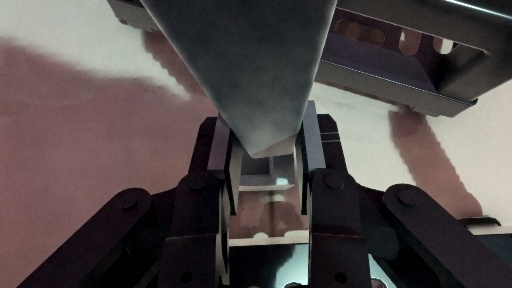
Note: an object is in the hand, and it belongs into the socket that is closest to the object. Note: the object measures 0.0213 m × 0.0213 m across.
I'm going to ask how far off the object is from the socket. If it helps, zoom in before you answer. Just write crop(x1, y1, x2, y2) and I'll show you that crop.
crop(190, 70, 340, 220)
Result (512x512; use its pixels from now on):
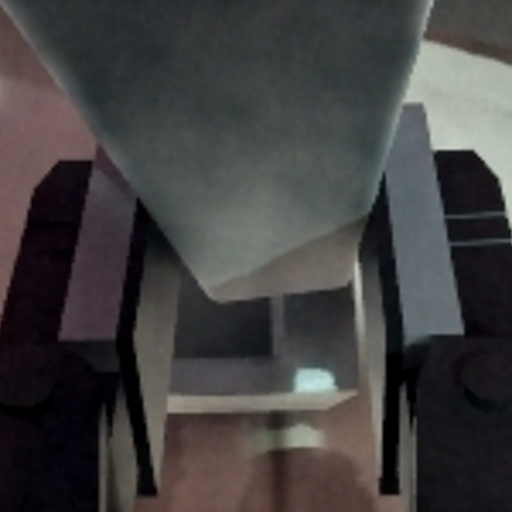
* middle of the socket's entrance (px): [209, 284]
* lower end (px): [272, 222]
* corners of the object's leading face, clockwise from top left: [190, 160], [335, 141], [355, 286], [207, 304]
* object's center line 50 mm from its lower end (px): [259, 143]
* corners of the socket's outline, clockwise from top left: [133, 213], [280, 210], [285, 356], [135, 360]
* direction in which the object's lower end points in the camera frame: [0.06, 0.14, 0.99]
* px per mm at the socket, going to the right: 6.6
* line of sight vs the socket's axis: 8.7°
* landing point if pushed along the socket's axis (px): [268, 234]

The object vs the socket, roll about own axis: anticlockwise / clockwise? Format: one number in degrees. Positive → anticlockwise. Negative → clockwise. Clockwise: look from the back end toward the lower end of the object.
5.2

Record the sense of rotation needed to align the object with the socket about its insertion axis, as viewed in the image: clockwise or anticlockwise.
clockwise

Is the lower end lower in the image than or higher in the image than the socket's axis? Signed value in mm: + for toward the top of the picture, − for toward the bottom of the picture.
7.7

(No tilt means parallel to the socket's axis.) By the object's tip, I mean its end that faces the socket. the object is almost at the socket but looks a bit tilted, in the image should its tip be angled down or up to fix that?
its tip should be angled down.
